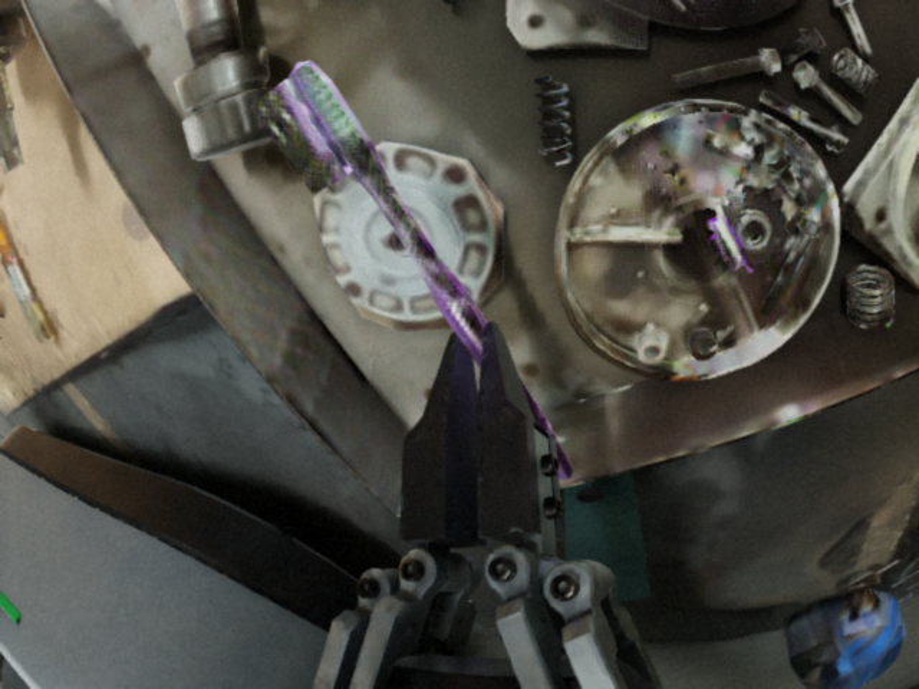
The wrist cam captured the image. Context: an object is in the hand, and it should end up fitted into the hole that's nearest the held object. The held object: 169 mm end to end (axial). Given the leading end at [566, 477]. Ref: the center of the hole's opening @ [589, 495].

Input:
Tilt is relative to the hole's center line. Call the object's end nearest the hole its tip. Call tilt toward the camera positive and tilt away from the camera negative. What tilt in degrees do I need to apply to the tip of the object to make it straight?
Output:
+7°

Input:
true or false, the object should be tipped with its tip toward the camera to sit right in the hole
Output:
true

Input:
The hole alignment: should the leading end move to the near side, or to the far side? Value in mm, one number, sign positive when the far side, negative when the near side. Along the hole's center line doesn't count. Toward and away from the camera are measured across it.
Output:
-1.1

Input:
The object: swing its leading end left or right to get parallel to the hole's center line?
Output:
Left

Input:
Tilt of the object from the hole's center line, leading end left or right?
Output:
Right
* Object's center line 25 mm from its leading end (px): [546, 446]
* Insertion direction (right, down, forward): [0.37, 0.79, 0.48]
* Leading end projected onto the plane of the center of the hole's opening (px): [574, 498]
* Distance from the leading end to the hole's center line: 6.5 mm
